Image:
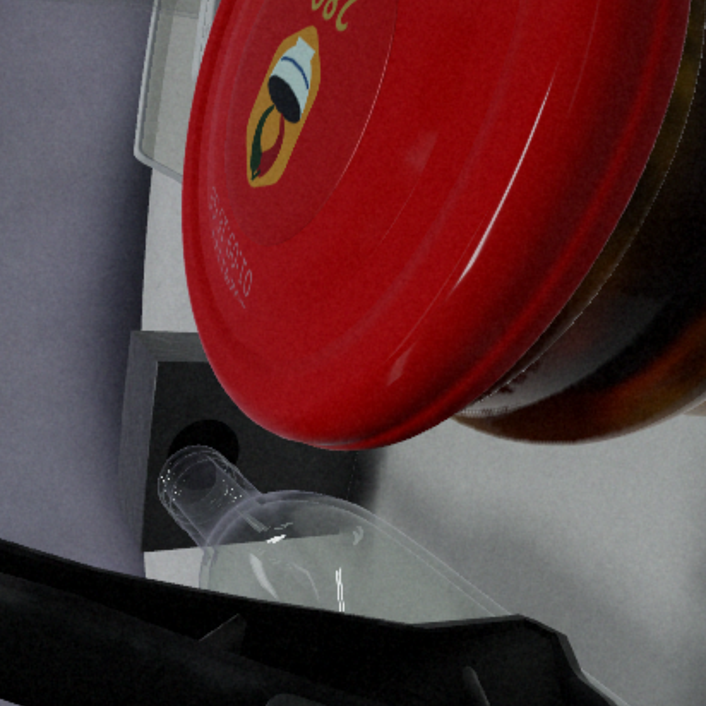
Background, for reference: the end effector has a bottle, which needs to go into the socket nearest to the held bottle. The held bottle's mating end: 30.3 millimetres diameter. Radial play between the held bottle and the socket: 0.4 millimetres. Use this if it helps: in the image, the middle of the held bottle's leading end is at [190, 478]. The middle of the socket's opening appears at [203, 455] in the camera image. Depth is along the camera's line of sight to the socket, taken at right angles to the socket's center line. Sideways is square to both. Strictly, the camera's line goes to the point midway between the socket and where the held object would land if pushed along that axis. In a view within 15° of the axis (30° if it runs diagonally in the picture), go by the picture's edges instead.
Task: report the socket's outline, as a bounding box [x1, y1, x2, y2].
[167, 419, 238, 489]
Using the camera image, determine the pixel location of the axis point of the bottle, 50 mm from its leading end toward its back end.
[250, 540]
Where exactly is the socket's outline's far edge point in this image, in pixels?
[221, 481]
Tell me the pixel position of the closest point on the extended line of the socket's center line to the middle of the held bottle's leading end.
[212, 466]
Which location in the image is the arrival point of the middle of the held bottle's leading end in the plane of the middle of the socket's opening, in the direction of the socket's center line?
[182, 467]
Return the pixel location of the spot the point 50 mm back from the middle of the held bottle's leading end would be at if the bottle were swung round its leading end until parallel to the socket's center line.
[235, 543]
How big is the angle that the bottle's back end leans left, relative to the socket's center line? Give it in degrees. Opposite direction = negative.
-5
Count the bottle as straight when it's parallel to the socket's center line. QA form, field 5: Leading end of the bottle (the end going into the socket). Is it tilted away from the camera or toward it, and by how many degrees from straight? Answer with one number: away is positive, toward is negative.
-4°
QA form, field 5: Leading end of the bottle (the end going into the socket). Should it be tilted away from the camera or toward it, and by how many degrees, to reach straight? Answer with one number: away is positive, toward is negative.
4°
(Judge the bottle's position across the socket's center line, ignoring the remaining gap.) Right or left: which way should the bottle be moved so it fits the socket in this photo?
right
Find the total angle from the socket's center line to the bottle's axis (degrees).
6 deg
